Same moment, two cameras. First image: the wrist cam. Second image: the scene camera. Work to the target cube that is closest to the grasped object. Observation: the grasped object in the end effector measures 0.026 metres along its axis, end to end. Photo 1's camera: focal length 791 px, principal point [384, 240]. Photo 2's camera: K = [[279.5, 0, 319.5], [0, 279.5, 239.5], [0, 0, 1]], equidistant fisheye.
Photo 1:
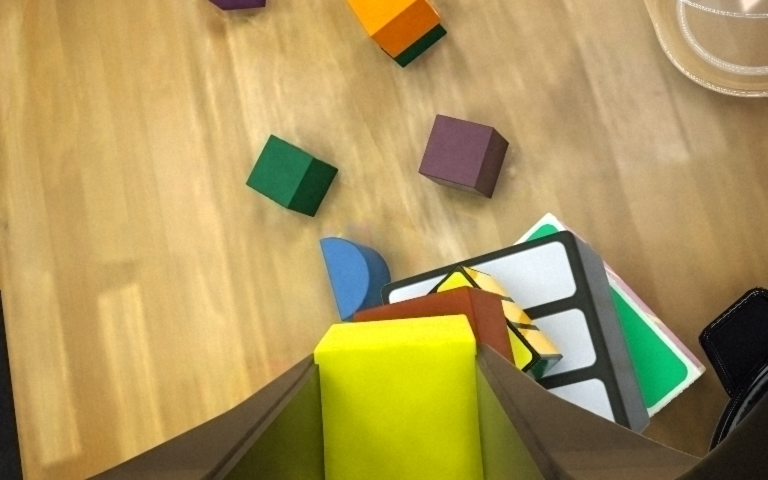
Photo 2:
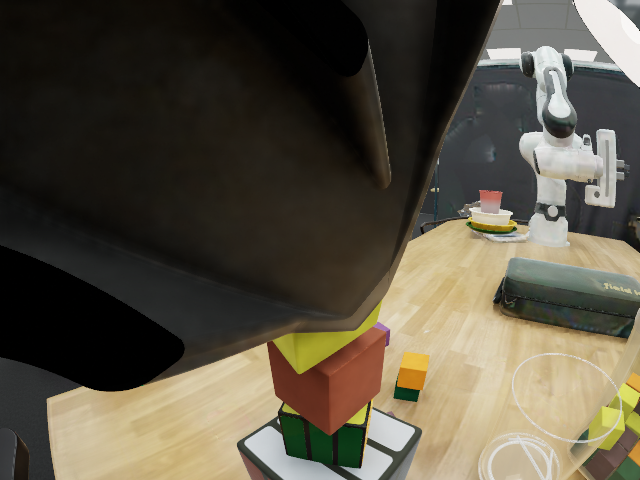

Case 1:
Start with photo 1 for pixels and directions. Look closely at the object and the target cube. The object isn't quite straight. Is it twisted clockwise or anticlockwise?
clockwise
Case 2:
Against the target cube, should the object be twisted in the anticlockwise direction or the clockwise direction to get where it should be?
anticlockwise
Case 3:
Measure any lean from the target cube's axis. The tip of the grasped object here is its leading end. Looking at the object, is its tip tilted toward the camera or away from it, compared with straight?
away
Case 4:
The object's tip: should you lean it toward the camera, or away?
toward
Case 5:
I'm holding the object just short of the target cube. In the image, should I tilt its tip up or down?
Down
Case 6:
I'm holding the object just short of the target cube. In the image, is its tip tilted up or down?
Up
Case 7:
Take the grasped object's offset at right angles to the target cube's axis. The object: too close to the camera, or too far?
Too far
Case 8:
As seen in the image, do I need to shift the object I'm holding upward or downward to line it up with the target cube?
upward
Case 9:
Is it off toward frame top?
No
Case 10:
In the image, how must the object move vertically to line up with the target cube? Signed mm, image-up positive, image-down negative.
+4 mm
